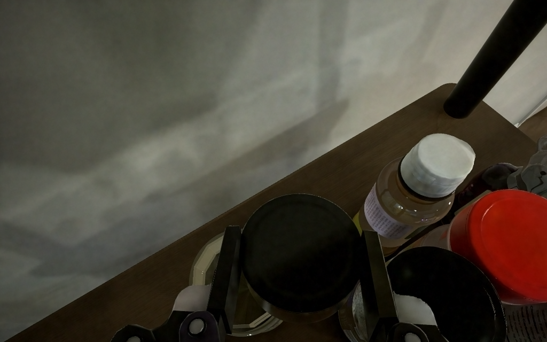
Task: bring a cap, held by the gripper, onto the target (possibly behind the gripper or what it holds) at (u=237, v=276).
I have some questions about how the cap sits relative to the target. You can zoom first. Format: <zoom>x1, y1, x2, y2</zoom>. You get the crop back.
<zoom>170, 12, 500, 342</zoom>
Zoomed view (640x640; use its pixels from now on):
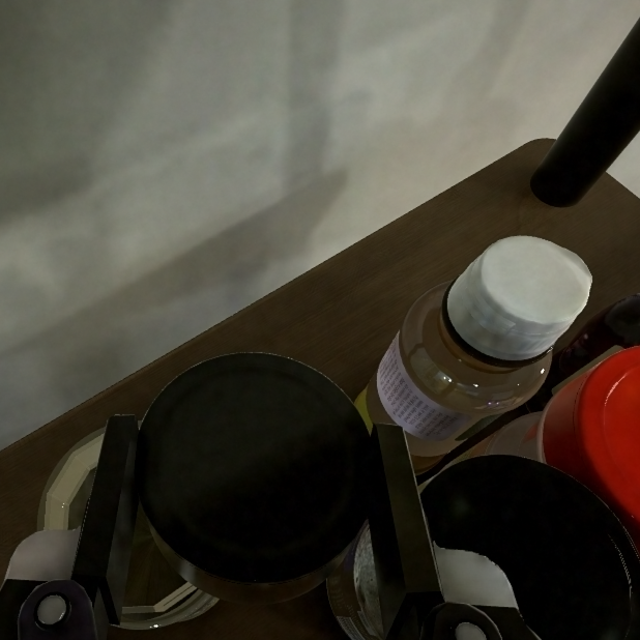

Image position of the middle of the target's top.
[131, 513]

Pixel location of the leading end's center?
[251, 487]

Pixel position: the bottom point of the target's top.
[126, 617]

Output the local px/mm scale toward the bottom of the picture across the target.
4.0

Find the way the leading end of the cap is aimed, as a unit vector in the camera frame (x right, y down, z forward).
[0.04, 0.61, 0.79]

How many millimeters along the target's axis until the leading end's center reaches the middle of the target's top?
Can't tell exactly when looking along the axis: about 0 to 17 mm. A look from the side would settle it.

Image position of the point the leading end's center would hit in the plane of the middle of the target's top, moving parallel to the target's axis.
[250, 493]

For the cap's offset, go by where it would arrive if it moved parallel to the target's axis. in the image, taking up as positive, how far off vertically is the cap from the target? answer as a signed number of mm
+5.1 mm

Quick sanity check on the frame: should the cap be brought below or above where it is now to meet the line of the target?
Below

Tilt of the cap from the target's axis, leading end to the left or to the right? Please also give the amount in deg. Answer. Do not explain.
Left, 1 degree

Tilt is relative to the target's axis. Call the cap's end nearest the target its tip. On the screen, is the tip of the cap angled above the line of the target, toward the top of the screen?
No

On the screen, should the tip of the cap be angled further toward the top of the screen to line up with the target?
Yes
